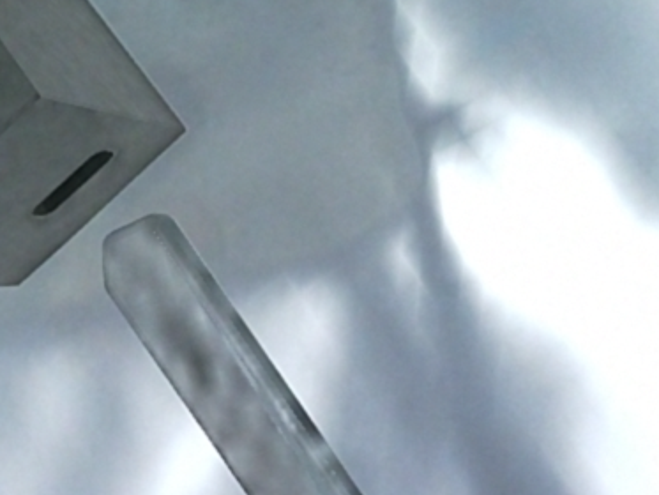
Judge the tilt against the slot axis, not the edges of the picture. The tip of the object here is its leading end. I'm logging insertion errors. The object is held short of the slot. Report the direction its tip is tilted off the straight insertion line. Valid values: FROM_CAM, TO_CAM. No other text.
TO_CAM
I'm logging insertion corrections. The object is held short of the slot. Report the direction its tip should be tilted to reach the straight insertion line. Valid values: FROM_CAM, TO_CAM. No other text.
FROM_CAM
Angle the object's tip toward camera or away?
away
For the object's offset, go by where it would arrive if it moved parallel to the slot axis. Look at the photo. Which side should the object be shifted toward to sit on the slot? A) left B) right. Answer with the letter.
A
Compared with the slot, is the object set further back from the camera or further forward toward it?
Further forward
